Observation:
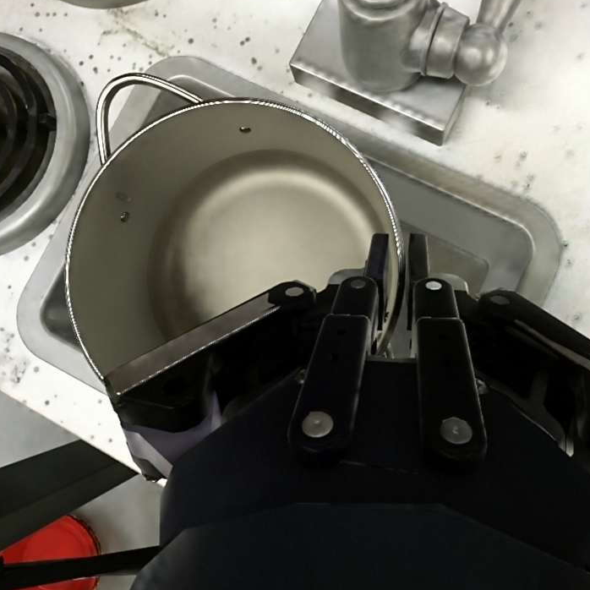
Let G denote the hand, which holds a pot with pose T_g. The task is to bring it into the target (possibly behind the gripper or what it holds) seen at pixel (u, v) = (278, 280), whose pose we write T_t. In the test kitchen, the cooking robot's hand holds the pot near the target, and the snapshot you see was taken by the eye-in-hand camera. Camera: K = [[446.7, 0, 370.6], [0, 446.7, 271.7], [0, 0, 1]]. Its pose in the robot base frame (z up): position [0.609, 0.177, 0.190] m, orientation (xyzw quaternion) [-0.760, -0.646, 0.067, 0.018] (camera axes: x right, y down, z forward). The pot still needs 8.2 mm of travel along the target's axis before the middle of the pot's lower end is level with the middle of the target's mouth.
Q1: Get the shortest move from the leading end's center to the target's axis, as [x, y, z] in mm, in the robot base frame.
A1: [2.3, -1.9, 0.0]

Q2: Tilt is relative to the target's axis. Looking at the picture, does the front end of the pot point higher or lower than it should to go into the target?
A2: higher

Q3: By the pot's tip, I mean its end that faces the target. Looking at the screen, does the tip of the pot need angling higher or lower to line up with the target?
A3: Lower

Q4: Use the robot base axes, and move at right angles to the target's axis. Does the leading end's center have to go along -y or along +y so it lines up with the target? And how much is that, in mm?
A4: 1.9 mm -y

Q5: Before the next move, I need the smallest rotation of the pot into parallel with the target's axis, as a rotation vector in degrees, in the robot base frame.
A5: [0, -4, 0]

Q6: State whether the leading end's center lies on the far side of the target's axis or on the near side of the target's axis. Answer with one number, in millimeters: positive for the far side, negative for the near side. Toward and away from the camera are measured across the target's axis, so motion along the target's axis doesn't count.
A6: -0.5

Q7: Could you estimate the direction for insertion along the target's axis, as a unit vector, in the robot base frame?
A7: [0.00, 0.00, -1.00]

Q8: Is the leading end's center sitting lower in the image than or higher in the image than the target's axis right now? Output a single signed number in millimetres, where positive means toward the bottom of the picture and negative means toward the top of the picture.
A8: -2.9

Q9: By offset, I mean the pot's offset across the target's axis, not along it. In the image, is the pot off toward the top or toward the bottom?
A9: Top

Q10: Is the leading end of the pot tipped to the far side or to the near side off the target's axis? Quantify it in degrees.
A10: 1.8 degrees to the far side

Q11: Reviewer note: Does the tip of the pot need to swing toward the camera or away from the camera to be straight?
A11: The tip needs to swing 1.8° toward the camera.

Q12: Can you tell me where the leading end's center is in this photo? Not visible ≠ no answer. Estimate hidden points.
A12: (277, 273)

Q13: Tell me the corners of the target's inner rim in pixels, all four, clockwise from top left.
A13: (169, 68), (543, 234), (407, 529), (31, 322)

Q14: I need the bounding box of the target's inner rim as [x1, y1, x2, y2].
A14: [31, 68, 543, 529]

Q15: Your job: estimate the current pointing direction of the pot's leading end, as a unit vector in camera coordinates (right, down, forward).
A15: [0.07, 0.04, 1.00]

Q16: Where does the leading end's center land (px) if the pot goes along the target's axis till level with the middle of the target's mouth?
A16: (281, 275)

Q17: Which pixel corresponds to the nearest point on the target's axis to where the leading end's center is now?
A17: (274, 278)

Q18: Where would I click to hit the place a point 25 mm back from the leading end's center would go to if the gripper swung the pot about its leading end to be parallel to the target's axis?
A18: (261, 267)
